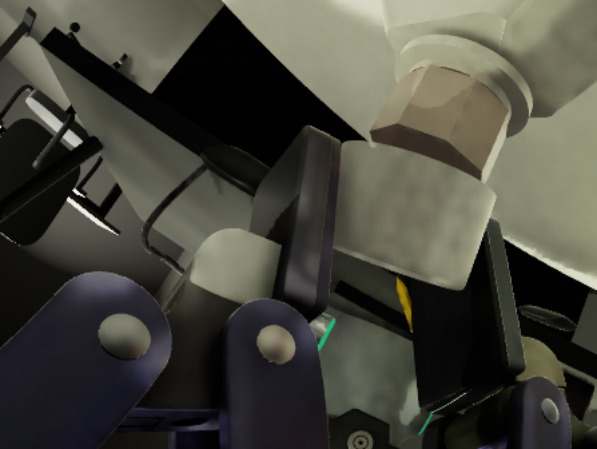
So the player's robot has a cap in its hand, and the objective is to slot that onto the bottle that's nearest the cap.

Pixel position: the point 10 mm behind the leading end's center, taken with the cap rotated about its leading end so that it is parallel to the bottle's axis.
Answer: (394, 219)
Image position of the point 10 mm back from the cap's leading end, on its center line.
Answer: (399, 224)
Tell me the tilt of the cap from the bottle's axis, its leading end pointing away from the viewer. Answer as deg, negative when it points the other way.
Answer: -12
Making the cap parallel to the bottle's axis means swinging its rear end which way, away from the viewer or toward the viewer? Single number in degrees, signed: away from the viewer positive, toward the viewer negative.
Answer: -12
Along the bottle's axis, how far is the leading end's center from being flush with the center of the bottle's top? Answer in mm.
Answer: 3.9 mm
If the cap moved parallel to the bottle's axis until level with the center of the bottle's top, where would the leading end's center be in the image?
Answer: (426, 157)
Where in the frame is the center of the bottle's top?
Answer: (425, 164)
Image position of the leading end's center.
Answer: (417, 174)
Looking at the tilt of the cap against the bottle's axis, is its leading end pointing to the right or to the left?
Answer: Left
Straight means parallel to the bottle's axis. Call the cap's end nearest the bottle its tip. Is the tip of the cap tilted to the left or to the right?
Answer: The tip is tilted to the left.
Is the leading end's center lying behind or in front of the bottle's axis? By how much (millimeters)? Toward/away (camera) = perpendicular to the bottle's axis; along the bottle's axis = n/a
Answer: 2.8 mm in front
